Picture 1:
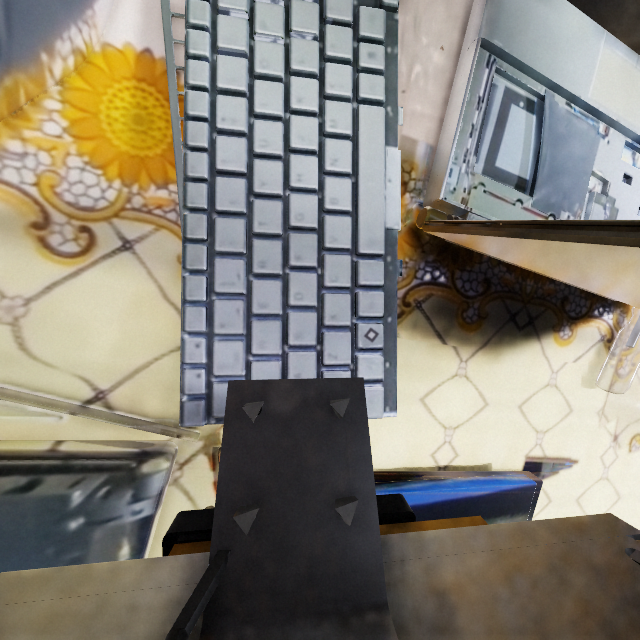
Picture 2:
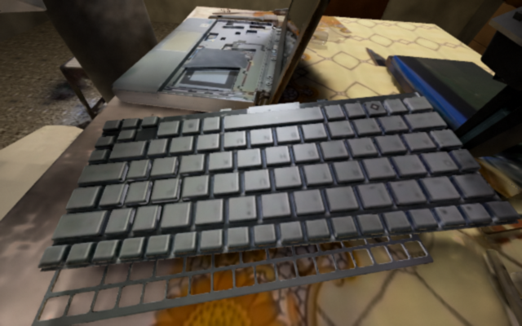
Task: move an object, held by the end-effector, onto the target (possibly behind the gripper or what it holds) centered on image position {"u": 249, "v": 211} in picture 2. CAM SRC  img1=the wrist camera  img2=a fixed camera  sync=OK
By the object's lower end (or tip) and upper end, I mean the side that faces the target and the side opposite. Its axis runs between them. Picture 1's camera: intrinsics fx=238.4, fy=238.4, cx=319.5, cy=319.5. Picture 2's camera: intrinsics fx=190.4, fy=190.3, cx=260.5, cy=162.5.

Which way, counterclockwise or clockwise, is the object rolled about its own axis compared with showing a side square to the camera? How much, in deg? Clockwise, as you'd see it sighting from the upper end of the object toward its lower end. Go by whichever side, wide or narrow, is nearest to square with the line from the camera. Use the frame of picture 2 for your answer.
5° counterclockwise
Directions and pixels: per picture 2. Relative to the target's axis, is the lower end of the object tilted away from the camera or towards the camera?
away
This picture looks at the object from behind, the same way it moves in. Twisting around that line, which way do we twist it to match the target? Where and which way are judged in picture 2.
Counterclockwise.
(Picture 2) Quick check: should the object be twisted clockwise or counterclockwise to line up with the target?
counterclockwise
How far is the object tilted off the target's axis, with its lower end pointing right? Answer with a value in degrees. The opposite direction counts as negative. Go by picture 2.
5
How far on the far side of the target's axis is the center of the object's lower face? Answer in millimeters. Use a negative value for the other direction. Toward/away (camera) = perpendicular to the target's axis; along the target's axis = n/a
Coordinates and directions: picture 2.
17.4
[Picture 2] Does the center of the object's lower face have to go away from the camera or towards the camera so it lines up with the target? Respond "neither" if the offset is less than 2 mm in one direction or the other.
towards
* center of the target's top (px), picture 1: (267, 175)
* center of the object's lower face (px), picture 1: (299, 165)
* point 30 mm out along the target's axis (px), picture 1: (267, 147)
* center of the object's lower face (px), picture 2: (269, 161)
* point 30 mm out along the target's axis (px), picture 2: (249, 193)
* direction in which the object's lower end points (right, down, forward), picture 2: [0.05, 0.52, 0.85]
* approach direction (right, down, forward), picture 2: [-0.05, 0.61, 0.79]
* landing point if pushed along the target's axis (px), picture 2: (265, 193)
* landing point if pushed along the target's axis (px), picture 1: (290, 200)
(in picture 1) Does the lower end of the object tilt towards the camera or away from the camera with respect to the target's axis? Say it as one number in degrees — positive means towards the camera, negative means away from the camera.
5
